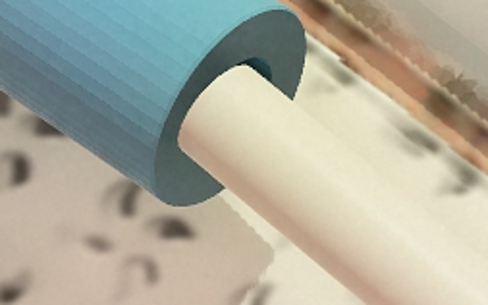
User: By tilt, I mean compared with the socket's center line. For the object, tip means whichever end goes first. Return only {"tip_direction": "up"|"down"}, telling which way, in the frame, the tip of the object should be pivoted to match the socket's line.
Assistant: {"tip_direction": "down"}
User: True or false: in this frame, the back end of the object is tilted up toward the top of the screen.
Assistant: False
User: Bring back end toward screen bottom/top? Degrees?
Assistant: Toward screen top, 6°
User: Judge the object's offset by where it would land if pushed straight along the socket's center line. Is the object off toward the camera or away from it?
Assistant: toward
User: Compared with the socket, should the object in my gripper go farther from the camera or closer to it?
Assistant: It should go farther from the camera.
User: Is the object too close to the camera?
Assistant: Yes.
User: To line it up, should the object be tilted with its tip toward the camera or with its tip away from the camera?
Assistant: Tilt it 4° with its tip away from the camera.
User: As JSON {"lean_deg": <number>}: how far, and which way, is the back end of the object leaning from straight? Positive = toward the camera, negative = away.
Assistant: {"lean_deg": -4}
